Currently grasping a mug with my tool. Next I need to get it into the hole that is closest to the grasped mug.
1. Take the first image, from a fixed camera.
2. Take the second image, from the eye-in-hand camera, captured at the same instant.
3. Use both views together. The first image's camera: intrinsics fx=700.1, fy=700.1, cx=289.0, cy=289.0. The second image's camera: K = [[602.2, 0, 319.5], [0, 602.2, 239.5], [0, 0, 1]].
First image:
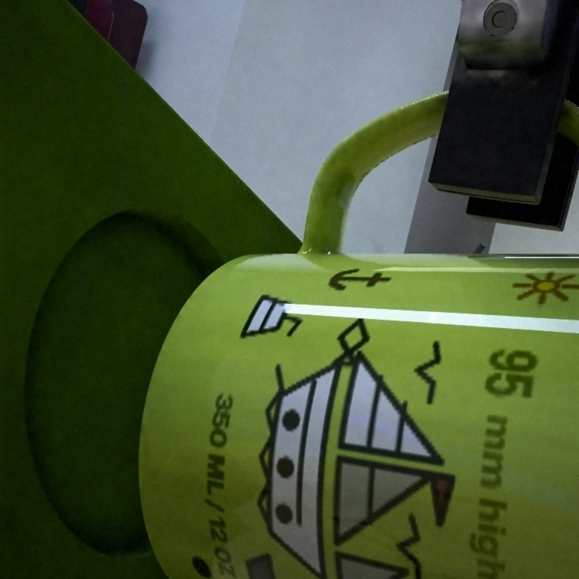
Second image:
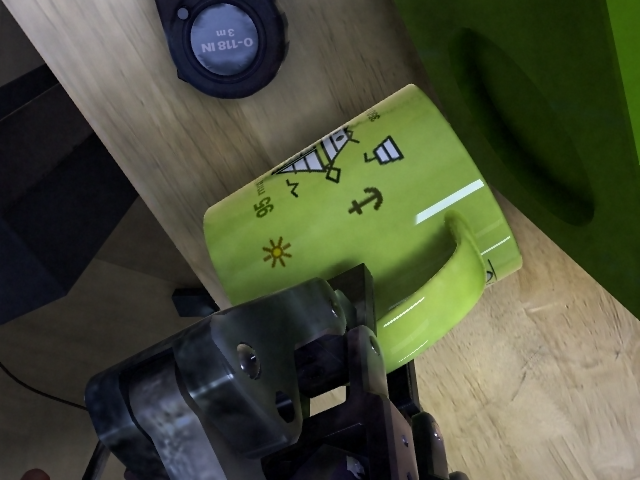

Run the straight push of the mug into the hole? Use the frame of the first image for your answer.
No. Tilt the mug's back end 5° up in the image, pivoting on its leading end. Shift the mug 10 mm up in the image and 9 mm closer to the camera. Then slide it straight in.
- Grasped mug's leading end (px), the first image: (252,423)
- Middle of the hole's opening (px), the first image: (161,378)
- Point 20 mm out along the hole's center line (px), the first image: (227,379)
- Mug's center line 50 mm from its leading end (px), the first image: (450,453)
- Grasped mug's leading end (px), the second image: (465,175)
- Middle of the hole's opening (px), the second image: (515,130)
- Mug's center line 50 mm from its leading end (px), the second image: (356,239)
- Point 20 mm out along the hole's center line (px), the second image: (469,160)
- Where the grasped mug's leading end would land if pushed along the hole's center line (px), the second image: (512,143)
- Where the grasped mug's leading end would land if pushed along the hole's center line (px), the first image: (181,419)
